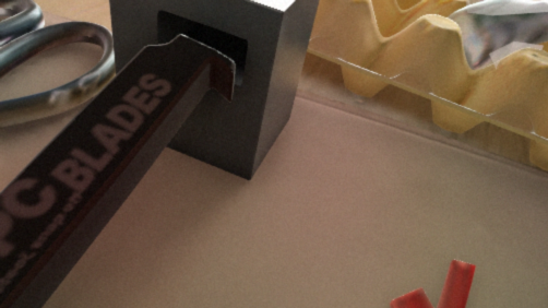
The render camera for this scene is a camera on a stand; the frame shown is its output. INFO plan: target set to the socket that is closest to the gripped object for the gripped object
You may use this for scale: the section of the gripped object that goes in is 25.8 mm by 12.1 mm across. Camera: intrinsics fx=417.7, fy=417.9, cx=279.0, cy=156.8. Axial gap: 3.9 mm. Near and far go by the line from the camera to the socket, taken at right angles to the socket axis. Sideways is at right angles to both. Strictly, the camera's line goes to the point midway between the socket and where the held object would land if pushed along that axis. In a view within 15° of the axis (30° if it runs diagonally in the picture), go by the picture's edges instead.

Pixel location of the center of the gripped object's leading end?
(203, 56)

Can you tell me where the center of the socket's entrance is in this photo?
(200, 48)

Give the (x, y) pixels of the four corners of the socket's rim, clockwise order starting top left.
(157, 8), (248, 40), (241, 86), (157, 55)

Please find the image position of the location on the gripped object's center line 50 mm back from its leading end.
(95, 184)

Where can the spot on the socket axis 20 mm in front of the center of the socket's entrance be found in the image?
(164, 78)

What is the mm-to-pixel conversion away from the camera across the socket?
2.6

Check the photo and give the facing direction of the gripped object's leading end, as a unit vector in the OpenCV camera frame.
[0.37, -0.71, 0.59]

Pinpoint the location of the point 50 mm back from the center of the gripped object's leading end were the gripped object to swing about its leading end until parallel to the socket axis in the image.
(88, 156)

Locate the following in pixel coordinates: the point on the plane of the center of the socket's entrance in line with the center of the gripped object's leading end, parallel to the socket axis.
(209, 51)

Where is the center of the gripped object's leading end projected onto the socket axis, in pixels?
(194, 53)

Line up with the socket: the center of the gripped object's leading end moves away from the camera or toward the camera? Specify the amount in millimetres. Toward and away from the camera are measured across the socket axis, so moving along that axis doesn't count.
away, 1.7 mm

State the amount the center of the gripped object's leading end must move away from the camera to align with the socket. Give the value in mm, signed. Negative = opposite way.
+1.7

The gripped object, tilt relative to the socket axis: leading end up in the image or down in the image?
up

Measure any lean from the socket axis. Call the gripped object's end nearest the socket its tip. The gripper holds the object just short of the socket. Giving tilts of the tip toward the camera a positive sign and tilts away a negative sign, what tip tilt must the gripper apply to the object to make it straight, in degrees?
-9°

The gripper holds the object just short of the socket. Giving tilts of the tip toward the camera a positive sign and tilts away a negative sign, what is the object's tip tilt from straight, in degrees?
+9°

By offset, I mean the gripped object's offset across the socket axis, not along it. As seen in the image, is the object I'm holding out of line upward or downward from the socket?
downward

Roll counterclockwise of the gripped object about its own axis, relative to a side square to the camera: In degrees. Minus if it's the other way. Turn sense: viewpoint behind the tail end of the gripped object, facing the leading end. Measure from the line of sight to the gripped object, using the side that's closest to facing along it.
+28

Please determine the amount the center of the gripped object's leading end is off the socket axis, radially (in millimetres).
2.9 mm
